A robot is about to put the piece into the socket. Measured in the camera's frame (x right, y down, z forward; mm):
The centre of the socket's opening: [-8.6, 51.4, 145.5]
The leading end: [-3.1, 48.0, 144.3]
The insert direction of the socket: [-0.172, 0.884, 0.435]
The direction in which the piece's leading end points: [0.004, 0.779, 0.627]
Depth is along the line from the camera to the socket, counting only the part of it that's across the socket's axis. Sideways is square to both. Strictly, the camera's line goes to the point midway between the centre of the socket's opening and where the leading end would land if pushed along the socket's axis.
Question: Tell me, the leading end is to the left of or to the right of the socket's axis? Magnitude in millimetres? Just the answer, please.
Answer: 5 mm right
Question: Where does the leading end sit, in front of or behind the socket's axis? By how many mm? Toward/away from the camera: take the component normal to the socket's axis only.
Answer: 1 mm behind
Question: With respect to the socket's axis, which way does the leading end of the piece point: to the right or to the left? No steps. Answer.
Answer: right
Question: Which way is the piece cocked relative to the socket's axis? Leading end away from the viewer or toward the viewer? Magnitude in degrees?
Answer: 14° away
